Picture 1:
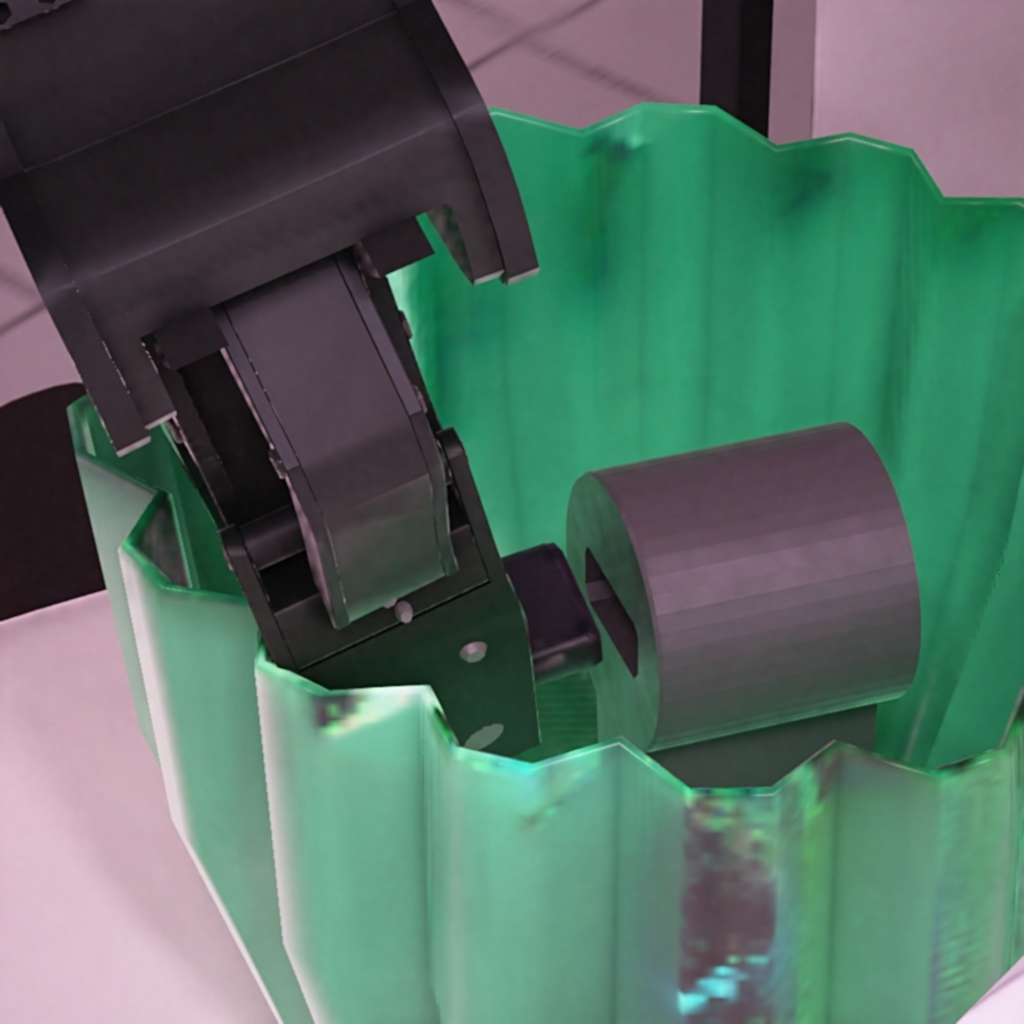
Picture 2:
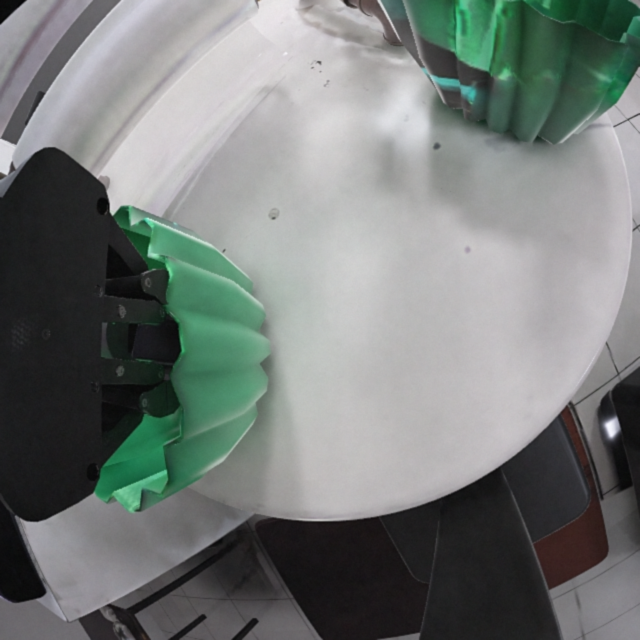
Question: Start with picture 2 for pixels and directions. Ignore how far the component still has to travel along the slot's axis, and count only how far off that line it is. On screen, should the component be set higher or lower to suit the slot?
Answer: higher
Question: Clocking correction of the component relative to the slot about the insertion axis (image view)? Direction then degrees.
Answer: CCW 13 deg
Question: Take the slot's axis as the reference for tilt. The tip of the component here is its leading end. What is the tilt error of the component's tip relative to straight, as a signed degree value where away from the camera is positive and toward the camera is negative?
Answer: -8°
